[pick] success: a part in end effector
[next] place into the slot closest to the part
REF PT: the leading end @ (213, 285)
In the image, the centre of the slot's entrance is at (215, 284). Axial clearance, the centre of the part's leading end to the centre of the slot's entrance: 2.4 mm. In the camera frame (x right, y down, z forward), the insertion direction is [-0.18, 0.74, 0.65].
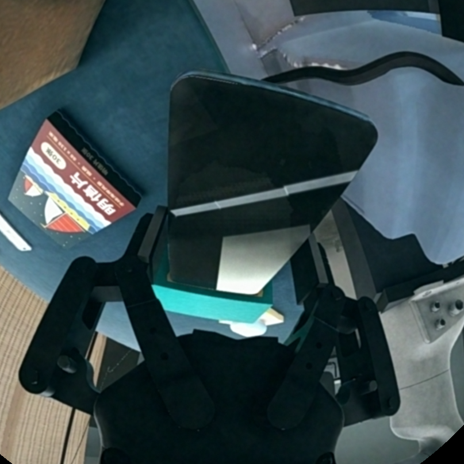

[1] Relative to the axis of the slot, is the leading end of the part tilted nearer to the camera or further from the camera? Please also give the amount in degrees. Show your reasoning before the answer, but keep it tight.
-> Leading end at (213, 285)
50 mm back along its center line: (224, 260)
If it were straight, that would be at (226, 253)
The difference has a component of 7.1 px nearer to the camera
At about 1.23 px/mm, that's 7.1 / 1.23 = 5.8 mm
Its rear end leans asin(5.8 / 50) = 7° that way, so its leading end points further from the camera
So: Further, 7 degrees
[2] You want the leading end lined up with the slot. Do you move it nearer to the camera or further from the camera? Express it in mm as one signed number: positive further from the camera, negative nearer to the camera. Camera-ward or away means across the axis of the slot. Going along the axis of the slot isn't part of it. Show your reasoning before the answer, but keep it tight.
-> Leading end at (213, 285), slot at (215, 284)
Gap along the axis ≈ 2.4 mm
Pushed straight in, it lands at (213, 286)
Its miss has a component of 2.6 px nearer to the camera
Scale that way ≈ 1.02 px/mm
Offset = 2.6 / 1.02 = 2.5 mm
So: 2.5
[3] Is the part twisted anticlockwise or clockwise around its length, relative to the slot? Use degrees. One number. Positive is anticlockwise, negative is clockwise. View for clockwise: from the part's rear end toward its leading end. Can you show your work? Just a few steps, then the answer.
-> Across its leading end, its midline runs from (174, 278) to (251, 290)
Matched to the slot, that would run from (174, 277) to (251, 290)
So it's rolled about 1° anticlockwise
So: 1
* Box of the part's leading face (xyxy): [174, 274, 251, 294]
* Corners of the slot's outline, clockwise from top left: (173, 271), (258, 286), (258, 295), (170, 281)
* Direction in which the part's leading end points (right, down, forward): [-0.15, 0.67, 0.73]
